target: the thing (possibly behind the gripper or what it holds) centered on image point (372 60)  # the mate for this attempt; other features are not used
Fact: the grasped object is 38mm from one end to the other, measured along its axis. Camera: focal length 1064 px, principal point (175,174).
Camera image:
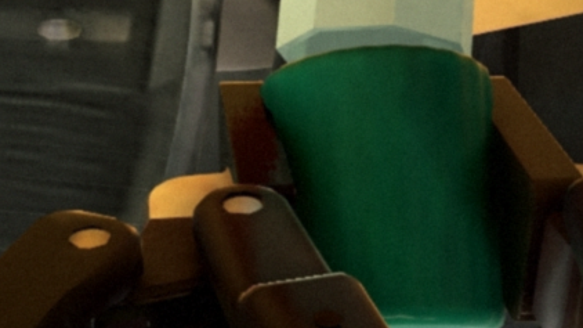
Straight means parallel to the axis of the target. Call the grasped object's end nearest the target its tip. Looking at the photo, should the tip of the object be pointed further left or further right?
It should be pointed further right.
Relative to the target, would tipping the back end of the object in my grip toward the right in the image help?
No
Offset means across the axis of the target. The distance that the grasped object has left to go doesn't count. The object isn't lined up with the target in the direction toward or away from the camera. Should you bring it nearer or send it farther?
Nearer
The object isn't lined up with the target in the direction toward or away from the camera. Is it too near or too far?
Too far
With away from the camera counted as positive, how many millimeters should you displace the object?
-2.6 mm
